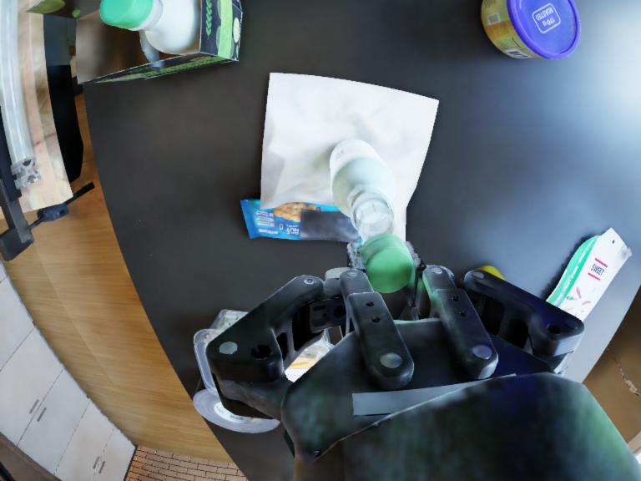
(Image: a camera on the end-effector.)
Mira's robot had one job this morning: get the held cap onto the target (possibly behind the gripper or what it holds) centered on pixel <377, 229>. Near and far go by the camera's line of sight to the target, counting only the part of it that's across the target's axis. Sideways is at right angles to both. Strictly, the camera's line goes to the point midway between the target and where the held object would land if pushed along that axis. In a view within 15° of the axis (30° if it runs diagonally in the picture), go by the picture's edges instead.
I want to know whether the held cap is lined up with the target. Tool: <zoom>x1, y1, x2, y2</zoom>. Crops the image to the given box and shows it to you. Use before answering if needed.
<zoom>320, 200, 440, 320</zoom>
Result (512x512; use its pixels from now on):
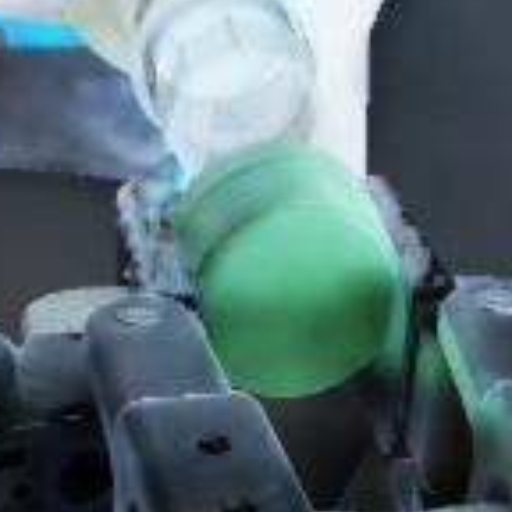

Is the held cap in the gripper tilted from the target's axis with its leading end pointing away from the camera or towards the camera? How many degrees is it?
Away, 4°

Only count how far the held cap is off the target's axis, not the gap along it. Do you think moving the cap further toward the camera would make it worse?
No

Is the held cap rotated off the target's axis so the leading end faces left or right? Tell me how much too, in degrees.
Left, 2°

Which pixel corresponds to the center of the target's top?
[248, 125]

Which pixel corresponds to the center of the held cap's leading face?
[270, 237]

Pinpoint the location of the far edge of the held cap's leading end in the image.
[297, 322]

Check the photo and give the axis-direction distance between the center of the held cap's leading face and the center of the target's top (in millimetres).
6.2 mm

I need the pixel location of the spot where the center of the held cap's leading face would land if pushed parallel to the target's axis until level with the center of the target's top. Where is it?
[262, 211]

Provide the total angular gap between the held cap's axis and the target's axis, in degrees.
4°
